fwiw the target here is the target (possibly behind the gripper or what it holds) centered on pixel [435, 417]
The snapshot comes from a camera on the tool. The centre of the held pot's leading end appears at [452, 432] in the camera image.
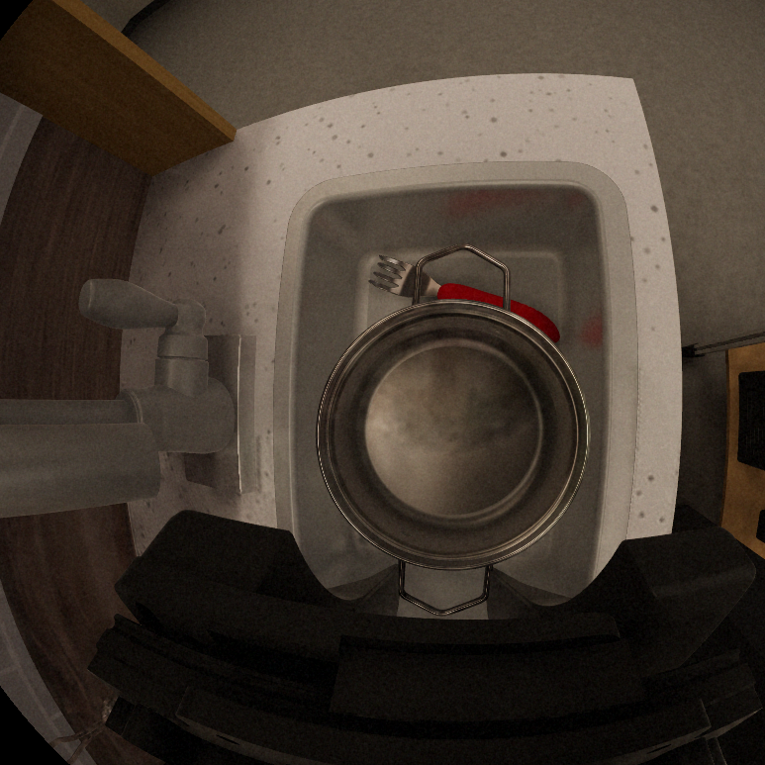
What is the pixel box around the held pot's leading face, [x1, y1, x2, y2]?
[358, 336, 546, 523]
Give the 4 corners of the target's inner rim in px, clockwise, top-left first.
[307, 202], [596, 183], [580, 638], [301, 602]
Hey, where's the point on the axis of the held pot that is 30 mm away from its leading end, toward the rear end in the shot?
[453, 439]
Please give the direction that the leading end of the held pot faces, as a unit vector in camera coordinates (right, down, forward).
[0.01, 0.09, 1.00]
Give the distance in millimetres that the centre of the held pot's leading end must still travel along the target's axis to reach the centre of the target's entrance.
Can't tell exactly from nearly end-on: about 5 to 24 mm. A side view would help.
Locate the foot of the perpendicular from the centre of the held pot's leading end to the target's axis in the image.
[429, 420]
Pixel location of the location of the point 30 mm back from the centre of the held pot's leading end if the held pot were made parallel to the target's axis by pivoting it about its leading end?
[438, 442]
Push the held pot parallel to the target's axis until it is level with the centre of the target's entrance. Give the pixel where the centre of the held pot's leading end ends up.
[457, 428]
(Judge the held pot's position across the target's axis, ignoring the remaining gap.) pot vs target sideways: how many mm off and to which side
10.3 mm, right
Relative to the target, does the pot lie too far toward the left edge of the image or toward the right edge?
It lies too far toward the right edge.
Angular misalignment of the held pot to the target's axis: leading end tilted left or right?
Left
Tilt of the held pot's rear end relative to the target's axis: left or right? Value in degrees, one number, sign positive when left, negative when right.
-10.3
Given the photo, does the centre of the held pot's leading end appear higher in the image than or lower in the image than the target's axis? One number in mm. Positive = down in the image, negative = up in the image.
4.9
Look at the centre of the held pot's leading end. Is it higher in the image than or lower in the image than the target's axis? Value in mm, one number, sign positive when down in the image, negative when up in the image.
4.9
